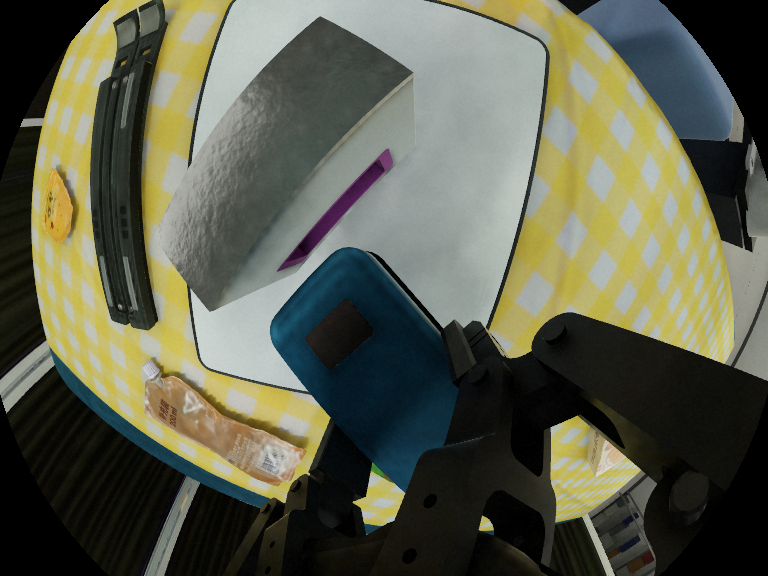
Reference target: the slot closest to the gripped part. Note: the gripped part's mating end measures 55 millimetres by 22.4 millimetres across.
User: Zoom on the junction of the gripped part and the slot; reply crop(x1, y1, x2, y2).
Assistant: crop(140, 90, 550, 500)
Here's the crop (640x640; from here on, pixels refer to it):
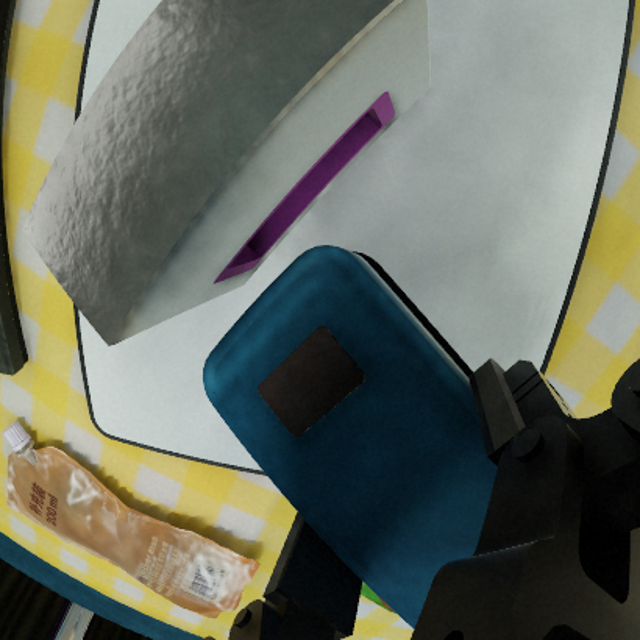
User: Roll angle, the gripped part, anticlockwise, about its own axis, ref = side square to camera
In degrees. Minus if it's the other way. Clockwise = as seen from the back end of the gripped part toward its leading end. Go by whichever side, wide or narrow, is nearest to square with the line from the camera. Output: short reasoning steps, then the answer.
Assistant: Across its leading end, its midline runs from [223, 354] to [325, 246]
Square to the camera, that would run from [207, 355] to [333, 254]
So it's rolled about 25° anticlockwise
=> 25
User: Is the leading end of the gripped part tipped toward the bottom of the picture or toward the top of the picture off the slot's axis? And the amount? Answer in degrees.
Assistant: 5° up
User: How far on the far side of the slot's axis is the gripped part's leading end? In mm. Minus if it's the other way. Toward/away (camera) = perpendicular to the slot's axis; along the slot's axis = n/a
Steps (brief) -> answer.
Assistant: Leading end at [269, 304], slot at [307, 191]
Gap along the axis ≈ 14.8 mm
Pushed straight in, it lands at [231, 265]
Its miss has a component of 1.6 px nearer to the camera
Scale that way ≈ 0.87 px/mm
Offset = 1.6 / 0.87 = 1.8 mm
=> -1.8
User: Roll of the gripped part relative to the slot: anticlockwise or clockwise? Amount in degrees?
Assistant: 0°
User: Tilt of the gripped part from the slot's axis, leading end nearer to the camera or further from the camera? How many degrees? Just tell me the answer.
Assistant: 12° further
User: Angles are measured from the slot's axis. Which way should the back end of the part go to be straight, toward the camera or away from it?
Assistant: Away from the camera, by 12°.
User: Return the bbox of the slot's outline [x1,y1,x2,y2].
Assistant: [226, 106, 383, 269]
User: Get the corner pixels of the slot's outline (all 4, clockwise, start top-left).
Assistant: [372, 106], [383, 125], [259, 258], [226, 269]
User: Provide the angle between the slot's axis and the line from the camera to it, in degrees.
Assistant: 77
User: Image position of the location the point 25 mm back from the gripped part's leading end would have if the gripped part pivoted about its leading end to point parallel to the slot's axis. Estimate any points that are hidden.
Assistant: [337, 370]
